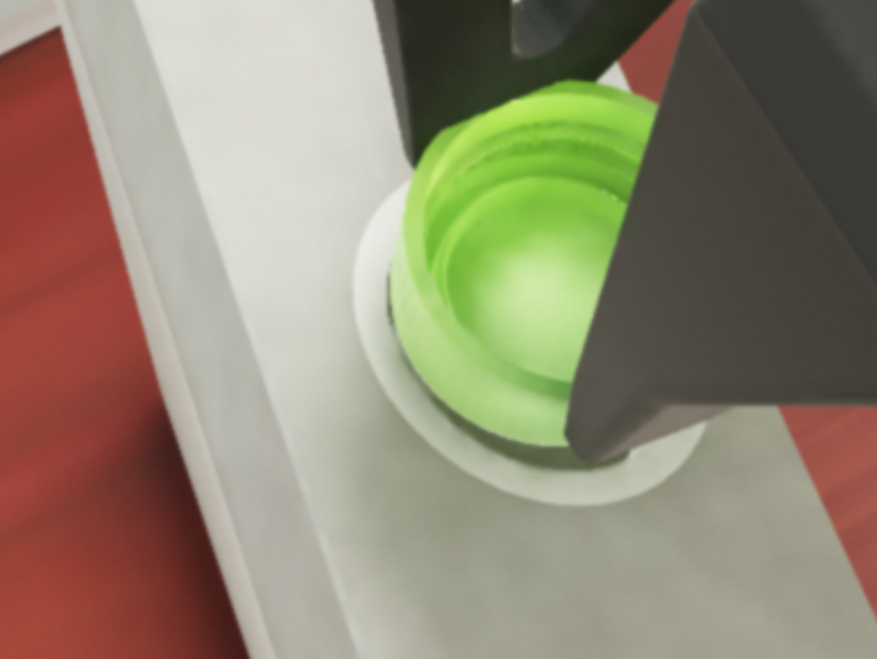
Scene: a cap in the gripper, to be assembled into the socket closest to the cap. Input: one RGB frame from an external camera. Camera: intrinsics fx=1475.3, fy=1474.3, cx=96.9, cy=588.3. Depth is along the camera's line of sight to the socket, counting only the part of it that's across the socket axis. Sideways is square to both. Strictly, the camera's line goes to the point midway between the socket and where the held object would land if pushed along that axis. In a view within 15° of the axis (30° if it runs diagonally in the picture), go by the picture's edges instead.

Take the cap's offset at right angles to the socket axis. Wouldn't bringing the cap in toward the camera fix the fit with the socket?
No

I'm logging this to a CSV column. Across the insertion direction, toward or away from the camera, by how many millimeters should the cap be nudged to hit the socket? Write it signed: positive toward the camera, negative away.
-1.4

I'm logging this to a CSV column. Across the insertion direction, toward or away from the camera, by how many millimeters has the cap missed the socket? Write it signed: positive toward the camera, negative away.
1.4

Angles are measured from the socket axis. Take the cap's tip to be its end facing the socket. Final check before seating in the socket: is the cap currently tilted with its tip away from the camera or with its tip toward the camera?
It is tilted with its tip 13° away from the camera.

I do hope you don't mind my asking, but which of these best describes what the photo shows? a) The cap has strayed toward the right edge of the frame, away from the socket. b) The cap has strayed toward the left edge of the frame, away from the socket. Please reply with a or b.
b

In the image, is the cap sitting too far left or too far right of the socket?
Left

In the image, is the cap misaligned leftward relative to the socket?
Yes

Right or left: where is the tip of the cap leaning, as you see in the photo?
right

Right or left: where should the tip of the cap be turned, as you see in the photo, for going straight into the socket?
left
